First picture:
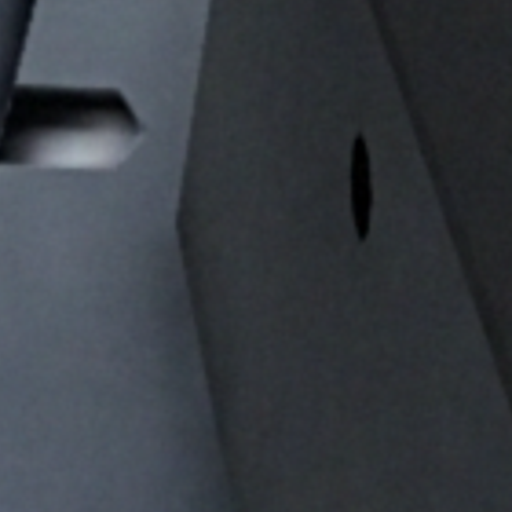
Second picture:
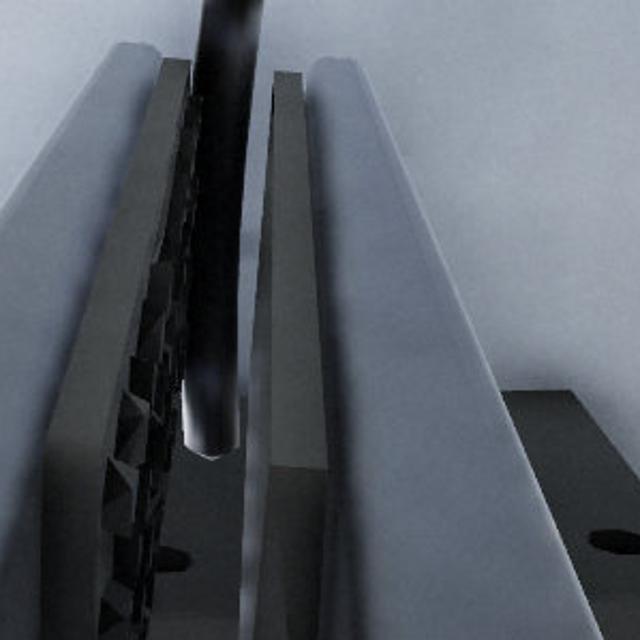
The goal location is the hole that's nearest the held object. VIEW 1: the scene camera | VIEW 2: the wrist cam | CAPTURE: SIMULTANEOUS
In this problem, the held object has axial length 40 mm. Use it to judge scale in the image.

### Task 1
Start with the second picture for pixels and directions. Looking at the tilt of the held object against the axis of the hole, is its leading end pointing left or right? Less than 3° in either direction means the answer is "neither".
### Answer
neither
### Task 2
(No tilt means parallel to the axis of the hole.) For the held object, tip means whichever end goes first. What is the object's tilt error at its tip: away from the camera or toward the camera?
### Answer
The tip is off by 2° away from the camera.
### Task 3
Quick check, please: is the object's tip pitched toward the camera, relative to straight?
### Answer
No
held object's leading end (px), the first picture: (149, 132)
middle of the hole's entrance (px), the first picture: (360, 186)
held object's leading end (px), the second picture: (210, 460)
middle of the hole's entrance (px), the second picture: (157, 559)
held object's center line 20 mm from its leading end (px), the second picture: (220, 230)
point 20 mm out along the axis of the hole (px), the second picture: (160, 337)
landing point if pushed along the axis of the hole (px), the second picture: (207, 558)
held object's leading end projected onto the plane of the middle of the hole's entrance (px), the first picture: (348, 140)
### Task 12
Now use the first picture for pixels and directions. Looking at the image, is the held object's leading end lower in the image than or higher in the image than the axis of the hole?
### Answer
higher
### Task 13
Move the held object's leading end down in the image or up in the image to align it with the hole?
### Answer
down
